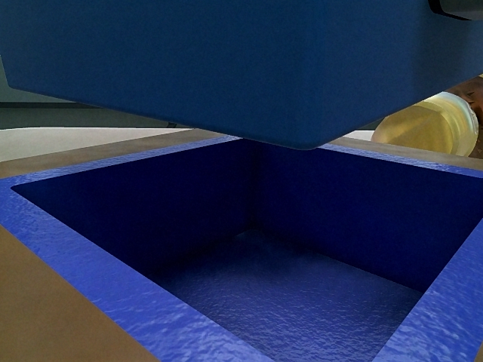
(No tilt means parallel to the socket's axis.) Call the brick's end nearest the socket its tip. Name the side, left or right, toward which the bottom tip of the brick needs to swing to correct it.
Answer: left

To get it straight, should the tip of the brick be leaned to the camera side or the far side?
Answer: Lean it 3.7° to the camera side.

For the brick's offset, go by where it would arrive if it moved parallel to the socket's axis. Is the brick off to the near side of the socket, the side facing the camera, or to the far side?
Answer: far

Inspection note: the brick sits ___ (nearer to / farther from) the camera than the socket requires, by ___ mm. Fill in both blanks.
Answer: Farther from, 6.9 mm

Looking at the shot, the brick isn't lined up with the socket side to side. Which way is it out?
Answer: Left

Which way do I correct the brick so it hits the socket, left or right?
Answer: right

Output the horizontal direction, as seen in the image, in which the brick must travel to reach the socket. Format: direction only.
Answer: right
